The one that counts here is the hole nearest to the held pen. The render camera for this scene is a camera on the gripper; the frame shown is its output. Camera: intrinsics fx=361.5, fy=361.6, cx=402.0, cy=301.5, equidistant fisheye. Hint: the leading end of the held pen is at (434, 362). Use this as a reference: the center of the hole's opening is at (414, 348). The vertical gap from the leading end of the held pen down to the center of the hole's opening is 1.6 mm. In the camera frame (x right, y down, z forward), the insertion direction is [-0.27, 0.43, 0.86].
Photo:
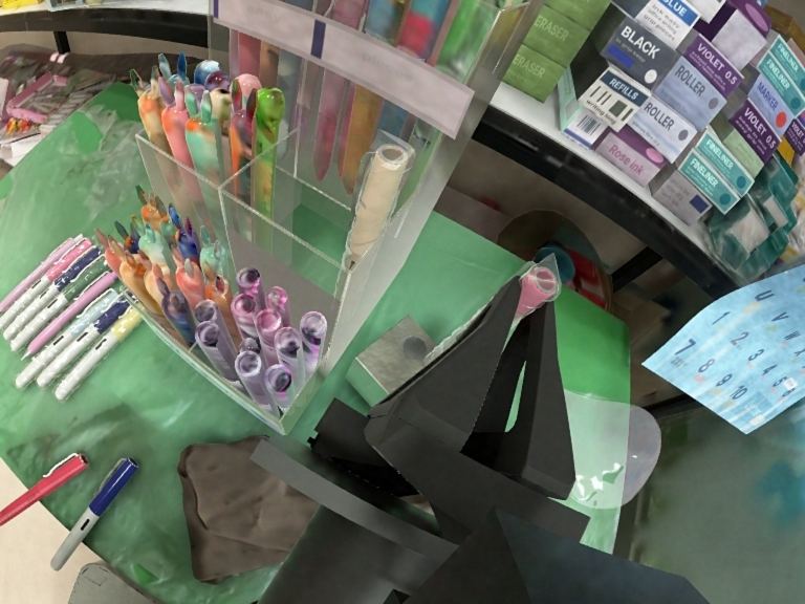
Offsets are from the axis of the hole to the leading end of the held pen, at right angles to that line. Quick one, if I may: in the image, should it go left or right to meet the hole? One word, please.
left

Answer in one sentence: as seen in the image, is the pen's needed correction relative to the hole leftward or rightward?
Its needed correction is leftward.

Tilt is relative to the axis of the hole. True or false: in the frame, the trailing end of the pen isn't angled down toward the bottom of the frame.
False

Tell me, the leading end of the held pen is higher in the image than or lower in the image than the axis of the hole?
Lower

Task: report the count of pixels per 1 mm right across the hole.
1.4

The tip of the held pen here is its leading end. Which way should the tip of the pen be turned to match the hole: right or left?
Left

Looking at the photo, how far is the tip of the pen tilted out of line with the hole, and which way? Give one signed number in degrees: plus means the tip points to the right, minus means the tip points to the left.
3°

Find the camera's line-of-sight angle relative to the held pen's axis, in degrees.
22

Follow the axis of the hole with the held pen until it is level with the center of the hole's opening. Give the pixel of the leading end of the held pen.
(433, 363)

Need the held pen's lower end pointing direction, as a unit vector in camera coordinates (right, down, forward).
[-0.22, 0.37, 0.90]

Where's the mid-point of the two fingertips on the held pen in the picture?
(528, 289)

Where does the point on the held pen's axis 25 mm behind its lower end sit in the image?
(446, 354)

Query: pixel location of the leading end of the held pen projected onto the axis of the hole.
(415, 347)

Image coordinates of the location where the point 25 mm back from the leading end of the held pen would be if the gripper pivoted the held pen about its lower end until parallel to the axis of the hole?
(448, 351)

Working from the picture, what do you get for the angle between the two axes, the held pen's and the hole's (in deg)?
5
